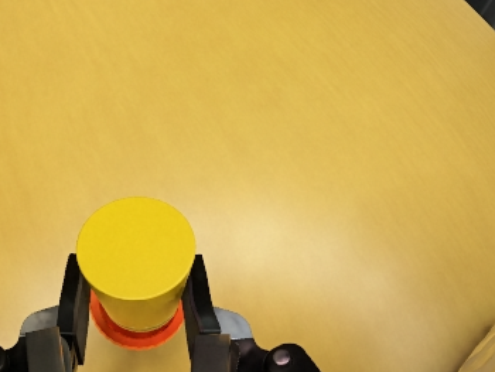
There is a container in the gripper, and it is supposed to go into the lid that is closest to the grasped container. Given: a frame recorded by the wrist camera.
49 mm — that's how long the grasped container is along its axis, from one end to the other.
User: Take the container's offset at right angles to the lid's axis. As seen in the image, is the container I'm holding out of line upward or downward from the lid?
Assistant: downward
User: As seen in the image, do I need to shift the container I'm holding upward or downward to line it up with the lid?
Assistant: upward
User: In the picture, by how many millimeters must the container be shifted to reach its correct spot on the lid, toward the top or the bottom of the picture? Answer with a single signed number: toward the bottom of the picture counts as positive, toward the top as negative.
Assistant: -1.5 mm
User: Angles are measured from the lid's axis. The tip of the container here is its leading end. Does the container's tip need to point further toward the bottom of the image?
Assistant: No
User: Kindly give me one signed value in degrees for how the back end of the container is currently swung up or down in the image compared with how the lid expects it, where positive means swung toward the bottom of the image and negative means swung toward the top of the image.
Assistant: -11°
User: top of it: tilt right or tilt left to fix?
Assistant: right
